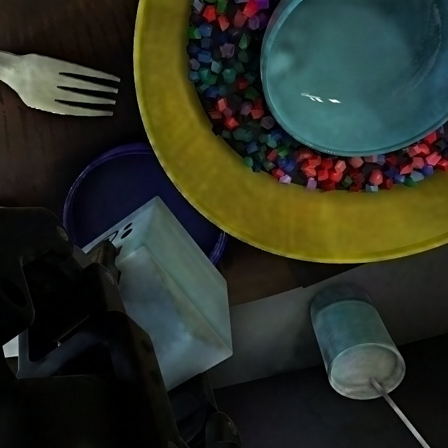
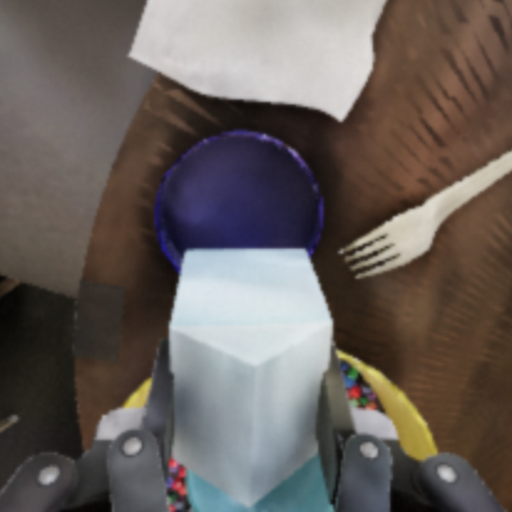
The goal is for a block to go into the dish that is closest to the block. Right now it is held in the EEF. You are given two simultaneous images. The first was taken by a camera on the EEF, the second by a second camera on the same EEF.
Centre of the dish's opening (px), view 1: (144, 228)
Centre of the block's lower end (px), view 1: (145, 270)
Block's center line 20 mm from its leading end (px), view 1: (139, 291)
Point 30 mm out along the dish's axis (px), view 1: (137, 255)
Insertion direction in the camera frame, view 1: [0.11, -0.48, 0.87]
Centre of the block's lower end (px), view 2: (244, 304)
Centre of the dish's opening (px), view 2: (238, 218)
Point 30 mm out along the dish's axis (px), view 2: (234, 235)
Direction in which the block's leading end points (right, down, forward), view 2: [-0.10, -0.33, 0.94]
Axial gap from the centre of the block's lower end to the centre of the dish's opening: 68.7 mm
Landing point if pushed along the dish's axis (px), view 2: (251, 248)
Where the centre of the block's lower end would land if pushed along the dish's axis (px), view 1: (159, 203)
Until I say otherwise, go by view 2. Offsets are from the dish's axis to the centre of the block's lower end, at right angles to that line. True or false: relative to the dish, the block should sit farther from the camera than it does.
False
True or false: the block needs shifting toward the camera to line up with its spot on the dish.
True
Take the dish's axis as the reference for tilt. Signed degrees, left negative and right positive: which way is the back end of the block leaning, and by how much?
+7°
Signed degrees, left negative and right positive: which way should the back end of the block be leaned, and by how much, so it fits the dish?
-7°
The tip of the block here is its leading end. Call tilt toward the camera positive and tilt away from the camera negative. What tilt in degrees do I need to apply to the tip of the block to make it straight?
-5°
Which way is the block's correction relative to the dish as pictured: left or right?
Left
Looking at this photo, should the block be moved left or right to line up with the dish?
It should be moved left.
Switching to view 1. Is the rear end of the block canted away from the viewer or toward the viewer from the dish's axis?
Toward
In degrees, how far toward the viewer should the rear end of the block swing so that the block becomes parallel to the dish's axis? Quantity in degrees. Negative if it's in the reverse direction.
-8
